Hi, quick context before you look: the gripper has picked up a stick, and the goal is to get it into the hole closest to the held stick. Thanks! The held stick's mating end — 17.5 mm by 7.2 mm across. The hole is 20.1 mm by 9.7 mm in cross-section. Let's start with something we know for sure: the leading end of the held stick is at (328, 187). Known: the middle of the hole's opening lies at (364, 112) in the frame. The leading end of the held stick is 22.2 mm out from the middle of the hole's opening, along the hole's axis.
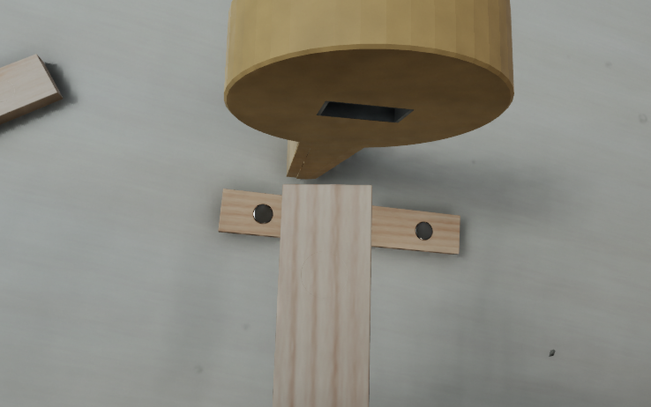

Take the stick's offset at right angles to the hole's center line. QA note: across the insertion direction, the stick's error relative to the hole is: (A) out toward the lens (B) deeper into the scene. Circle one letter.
A
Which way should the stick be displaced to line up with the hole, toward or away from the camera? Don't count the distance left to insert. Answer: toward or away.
away
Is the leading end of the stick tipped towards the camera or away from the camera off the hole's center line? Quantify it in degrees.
away, 1°
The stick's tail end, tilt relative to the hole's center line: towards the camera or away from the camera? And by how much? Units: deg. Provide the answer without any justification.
towards, 1°
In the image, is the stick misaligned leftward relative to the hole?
Yes
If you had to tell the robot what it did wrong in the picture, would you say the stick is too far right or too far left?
I'd say it's too far left.
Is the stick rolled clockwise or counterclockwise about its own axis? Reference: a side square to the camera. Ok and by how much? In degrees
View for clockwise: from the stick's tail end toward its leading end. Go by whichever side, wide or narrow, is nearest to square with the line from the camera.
counterclockwise, 5°
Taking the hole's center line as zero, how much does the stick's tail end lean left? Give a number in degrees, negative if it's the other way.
1
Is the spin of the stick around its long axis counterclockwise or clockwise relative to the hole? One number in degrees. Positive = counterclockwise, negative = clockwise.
18
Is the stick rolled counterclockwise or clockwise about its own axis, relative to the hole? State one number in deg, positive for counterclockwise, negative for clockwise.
18
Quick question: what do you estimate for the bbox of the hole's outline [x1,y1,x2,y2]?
[320, 101, 410, 122]
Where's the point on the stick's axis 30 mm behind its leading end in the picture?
(323, 341)
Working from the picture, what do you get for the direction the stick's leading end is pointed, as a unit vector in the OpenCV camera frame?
[0.04, -0.99, 0.16]
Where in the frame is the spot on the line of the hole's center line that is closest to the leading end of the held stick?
(363, 201)
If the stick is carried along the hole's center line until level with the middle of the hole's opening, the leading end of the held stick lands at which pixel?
(330, 82)
